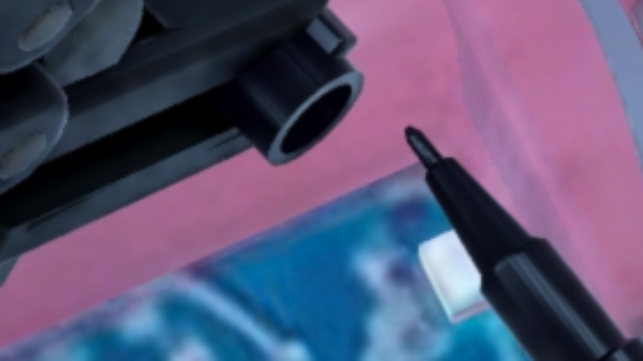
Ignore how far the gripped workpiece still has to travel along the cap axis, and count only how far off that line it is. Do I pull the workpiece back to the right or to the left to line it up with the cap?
left

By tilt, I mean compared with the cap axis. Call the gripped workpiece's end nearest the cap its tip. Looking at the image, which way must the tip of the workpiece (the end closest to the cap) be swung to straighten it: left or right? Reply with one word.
left

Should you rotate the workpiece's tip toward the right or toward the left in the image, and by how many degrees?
Toward the left, 6°

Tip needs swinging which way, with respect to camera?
Away from the camera.

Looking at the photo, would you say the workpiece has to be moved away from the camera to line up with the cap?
No

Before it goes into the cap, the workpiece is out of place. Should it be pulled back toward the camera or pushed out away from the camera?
Pulled back
